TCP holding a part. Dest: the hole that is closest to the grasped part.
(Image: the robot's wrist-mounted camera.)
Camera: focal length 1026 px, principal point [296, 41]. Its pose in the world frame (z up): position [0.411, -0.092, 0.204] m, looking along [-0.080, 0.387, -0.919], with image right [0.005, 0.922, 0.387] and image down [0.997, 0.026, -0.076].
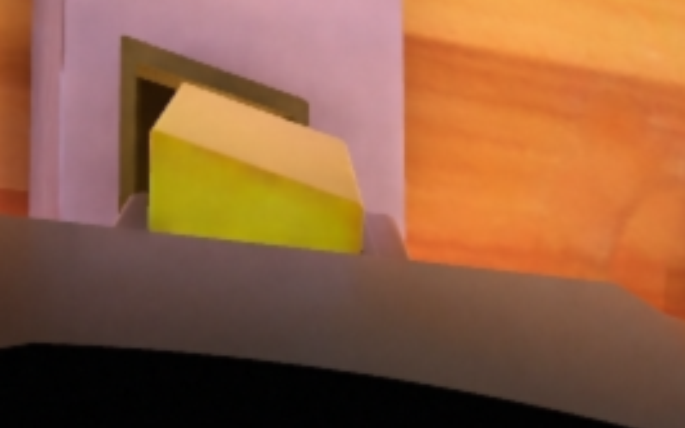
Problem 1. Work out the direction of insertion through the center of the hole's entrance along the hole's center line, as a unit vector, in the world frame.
[0.00, 0.00, -1.00]
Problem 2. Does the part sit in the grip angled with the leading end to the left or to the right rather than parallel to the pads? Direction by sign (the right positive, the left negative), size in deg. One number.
0
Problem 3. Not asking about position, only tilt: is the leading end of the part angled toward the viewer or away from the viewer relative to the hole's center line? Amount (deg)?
Away, 19 deg
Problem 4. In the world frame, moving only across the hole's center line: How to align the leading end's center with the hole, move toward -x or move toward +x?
-x
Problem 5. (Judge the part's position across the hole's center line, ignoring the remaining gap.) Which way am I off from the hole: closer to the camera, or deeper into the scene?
Deeper into the scene.
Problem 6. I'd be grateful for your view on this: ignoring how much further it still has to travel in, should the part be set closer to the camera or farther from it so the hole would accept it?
closer
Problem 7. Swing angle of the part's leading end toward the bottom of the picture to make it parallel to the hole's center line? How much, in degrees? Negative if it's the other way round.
+16
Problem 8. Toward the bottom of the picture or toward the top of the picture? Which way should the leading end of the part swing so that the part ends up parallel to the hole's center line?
Down
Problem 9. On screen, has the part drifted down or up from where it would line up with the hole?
Down
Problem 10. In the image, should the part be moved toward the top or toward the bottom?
Top
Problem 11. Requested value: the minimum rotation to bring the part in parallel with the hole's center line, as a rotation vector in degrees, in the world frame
[-22, -11, 0]
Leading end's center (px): [260, 226]
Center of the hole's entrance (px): [217, 206]
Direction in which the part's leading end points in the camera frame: [-0.01, -0.11, 0.99]
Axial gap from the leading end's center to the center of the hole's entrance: 11.3 mm
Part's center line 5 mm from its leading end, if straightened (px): [272, 229]
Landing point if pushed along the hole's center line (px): [238, 220]
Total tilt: 25 deg
